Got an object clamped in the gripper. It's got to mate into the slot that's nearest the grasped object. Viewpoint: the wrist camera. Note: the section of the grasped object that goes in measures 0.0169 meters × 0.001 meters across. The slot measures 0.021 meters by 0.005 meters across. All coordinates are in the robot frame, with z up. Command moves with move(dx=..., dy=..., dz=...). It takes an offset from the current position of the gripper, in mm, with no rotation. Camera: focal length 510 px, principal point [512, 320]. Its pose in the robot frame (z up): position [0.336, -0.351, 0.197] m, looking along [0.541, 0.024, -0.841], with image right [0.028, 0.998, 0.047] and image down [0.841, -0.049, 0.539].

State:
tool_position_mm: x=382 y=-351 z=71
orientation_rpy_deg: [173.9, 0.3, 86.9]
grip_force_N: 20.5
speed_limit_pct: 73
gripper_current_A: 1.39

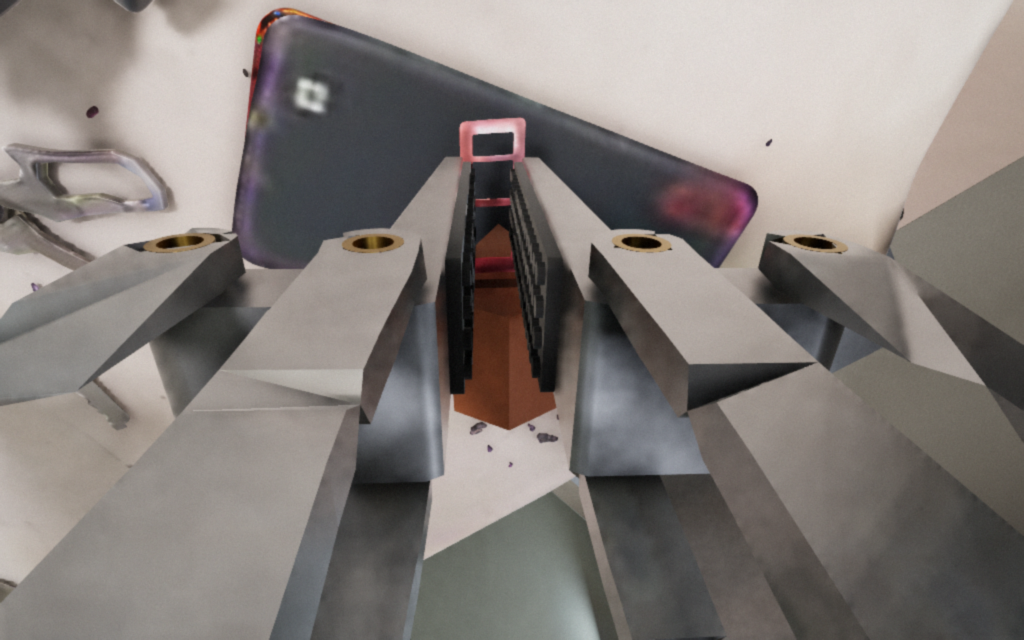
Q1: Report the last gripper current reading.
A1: 1.39 A
